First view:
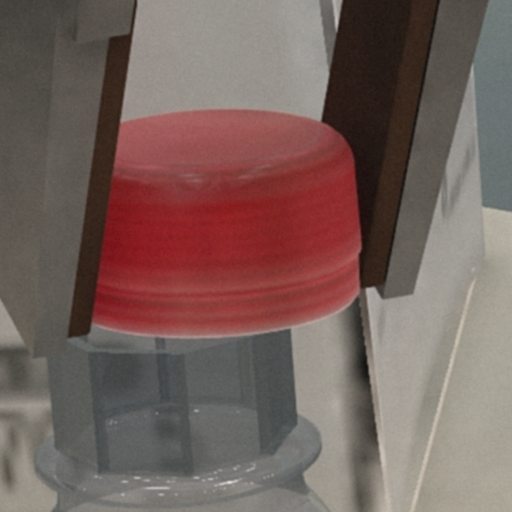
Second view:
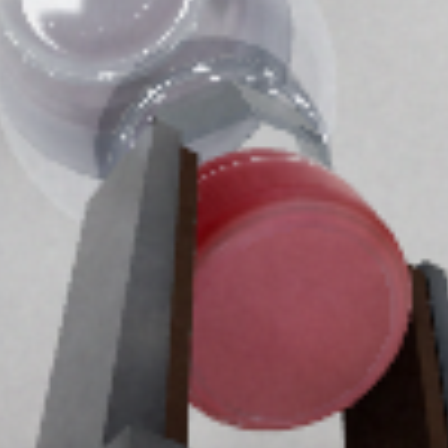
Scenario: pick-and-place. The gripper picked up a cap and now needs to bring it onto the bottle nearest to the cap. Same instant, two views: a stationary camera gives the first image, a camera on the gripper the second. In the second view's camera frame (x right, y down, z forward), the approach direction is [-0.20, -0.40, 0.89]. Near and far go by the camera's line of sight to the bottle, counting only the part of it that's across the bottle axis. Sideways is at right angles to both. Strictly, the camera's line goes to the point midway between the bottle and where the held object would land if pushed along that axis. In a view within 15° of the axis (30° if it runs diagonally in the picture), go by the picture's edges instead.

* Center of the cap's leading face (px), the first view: (215, 298)
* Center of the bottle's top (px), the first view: (166, 316)
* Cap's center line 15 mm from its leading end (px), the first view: (208, 165)
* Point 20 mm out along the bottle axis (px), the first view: (152, 142)
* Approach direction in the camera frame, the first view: [0.08, 0.94, 0.33]
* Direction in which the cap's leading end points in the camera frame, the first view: [0.05, 0.95, 0.30]
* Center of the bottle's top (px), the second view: (245, 208)
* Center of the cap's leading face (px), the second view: (251, 264)
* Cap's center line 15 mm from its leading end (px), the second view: (285, 314)
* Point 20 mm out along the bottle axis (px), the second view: (283, 271)
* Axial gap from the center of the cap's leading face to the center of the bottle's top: 3 mm
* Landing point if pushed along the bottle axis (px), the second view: (246, 255)
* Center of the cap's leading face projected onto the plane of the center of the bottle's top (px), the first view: (216, 323)

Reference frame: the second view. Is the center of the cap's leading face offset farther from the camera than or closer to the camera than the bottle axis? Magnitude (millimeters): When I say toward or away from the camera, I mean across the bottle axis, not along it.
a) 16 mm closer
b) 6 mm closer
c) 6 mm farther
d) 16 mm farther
c

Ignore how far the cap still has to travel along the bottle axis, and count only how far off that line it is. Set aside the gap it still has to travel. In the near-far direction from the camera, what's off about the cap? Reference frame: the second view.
It's too far from the camera.

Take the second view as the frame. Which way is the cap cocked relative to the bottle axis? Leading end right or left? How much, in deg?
Left, 2 deg
